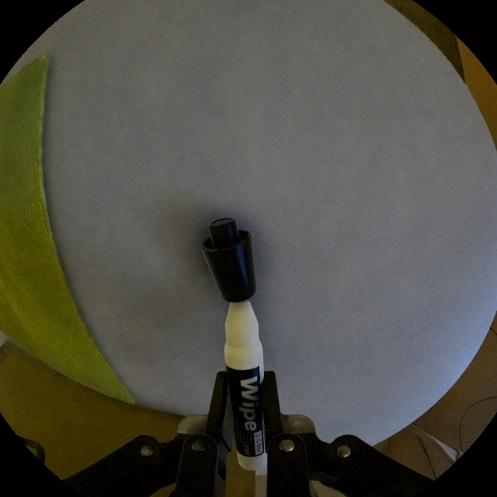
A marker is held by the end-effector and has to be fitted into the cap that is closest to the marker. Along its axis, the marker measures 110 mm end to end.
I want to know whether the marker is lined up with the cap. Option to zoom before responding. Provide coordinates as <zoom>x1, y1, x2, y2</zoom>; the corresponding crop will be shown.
<zoom>170, 250, 300, 380</zoom>
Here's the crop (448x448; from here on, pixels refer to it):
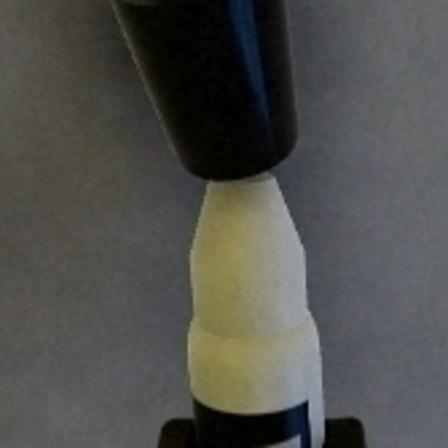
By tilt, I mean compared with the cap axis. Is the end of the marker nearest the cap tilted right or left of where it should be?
right
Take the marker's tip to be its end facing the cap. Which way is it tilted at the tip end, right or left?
right
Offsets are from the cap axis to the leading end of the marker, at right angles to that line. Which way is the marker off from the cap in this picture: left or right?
left
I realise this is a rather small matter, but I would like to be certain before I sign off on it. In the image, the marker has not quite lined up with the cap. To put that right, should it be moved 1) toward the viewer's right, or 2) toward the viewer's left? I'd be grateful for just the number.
1
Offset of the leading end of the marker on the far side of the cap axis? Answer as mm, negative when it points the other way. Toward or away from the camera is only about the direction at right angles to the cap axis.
-0.6
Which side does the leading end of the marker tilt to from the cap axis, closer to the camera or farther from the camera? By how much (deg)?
Farther, 26°
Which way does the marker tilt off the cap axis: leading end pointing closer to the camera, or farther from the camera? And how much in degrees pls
Farther, 26°
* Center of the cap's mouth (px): (237, 140)
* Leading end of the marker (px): (241, 177)
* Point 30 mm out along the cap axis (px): (281, 303)
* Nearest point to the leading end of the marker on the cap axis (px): (246, 173)
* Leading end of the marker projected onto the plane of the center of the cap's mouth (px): (232, 144)
